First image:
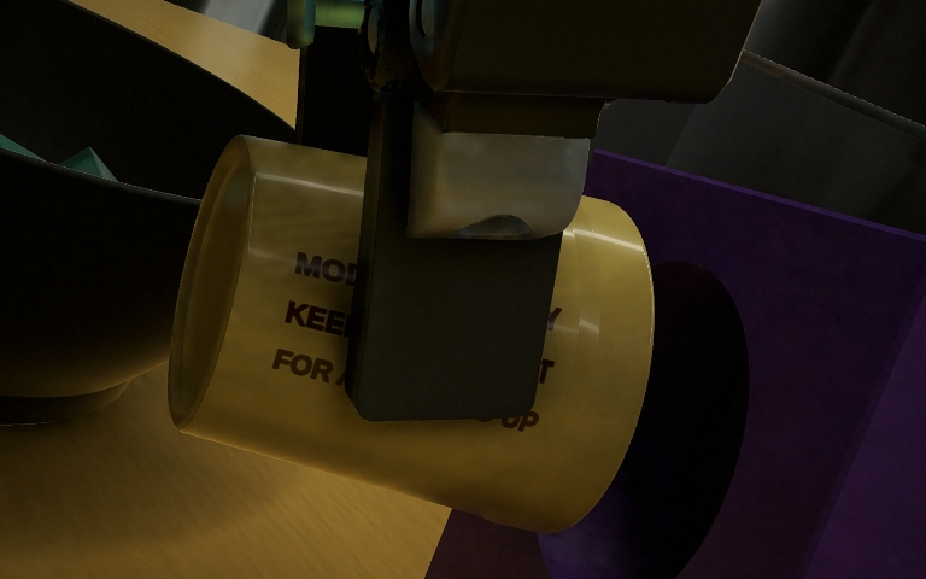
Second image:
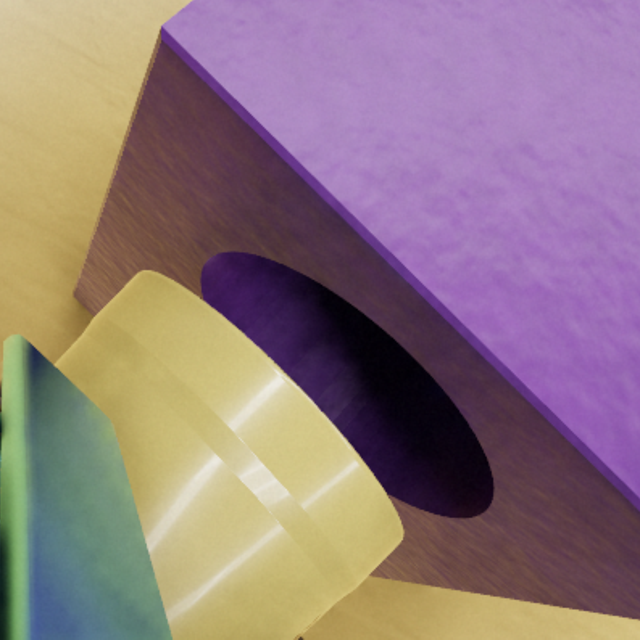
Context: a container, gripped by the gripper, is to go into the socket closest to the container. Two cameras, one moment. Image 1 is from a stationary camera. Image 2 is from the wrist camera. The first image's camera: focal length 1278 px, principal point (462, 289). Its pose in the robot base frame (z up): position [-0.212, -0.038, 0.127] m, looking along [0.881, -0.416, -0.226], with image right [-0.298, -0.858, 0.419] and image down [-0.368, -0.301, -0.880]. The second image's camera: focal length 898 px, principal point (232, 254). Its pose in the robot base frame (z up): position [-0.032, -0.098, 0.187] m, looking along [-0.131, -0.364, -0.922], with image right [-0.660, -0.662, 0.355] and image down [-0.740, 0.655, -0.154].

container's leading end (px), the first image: (567, 364)
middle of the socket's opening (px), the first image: (630, 432)
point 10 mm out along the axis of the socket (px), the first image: (571, 413)
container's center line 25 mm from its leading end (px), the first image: (402, 331)
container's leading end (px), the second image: (264, 405)
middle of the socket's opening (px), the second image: (333, 389)
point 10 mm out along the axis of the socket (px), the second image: (285, 444)
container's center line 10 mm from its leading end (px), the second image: (206, 463)
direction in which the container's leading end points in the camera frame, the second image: [0.71, -0.66, 0.25]
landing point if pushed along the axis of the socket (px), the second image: (314, 350)
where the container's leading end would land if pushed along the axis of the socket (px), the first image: (624, 384)
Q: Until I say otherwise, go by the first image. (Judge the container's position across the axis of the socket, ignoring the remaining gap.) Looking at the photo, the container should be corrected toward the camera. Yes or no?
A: Yes
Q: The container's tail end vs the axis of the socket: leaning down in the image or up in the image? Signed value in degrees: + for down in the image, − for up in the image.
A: 6.3
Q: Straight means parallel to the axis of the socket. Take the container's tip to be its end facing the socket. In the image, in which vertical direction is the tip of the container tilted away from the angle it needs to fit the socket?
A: Up
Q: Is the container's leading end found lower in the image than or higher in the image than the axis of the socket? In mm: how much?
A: 6 mm higher
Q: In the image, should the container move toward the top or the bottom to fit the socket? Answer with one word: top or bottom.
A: bottom
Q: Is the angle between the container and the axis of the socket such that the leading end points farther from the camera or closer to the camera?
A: closer
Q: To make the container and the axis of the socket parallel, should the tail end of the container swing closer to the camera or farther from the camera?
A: closer
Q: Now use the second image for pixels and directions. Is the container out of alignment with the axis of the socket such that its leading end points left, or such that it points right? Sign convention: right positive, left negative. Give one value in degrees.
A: 2.8
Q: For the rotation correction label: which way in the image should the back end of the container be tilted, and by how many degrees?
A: Right, 2.8°
